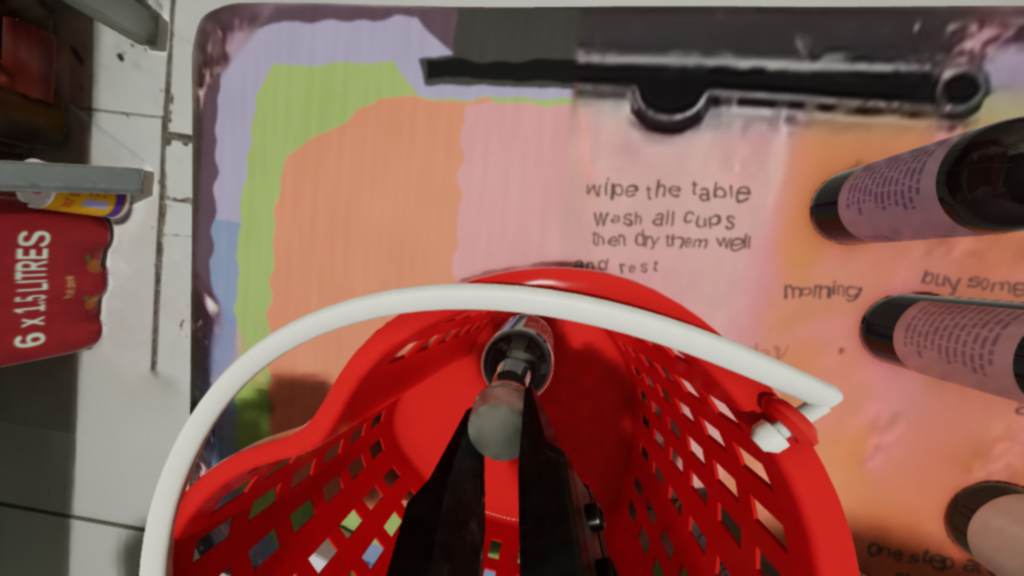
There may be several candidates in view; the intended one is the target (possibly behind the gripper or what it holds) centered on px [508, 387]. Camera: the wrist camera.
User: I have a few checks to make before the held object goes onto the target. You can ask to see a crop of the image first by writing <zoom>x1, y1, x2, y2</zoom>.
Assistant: <zoom>460, 350, 570, 460</zoom>
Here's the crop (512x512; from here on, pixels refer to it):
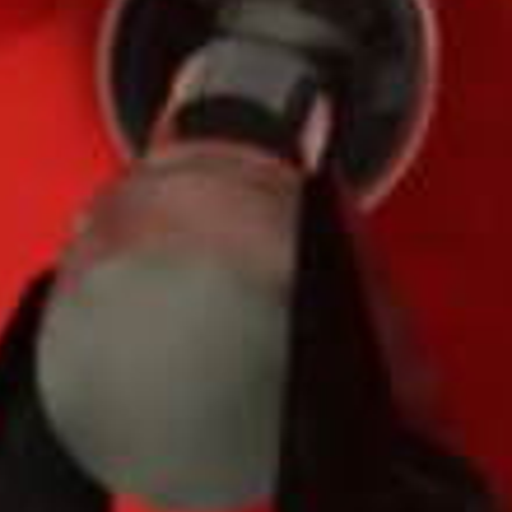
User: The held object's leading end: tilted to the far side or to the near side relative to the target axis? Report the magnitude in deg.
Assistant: near side, 6.1°
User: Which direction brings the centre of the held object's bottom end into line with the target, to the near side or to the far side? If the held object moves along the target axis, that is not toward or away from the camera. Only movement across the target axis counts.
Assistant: near side
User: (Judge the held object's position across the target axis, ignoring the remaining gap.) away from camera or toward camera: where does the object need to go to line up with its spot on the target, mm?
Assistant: toward camera, 2 mm
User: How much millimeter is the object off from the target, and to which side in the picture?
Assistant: 2 mm to the right
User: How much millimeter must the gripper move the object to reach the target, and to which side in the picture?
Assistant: 2 mm to the left
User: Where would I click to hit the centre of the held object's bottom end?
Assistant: (219, 263)
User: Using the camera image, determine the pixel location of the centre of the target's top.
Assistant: (226, 175)
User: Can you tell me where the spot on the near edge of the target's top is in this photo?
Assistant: (252, 97)
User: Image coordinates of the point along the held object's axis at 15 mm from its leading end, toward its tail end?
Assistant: (179, 384)
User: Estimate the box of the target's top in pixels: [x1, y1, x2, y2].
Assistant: [143, 92, 310, 256]
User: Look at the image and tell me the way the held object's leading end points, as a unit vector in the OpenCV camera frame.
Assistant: [0.17, -0.17, 0.97]
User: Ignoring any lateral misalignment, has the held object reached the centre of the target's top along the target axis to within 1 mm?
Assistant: no
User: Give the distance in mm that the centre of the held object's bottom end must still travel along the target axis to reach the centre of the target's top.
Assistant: 11 mm
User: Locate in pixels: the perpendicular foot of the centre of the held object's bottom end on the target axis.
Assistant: (206, 229)
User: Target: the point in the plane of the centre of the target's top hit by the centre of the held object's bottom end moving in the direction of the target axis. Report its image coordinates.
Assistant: (238, 206)
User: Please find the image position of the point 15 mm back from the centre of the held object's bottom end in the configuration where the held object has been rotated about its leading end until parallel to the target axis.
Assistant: (188, 364)
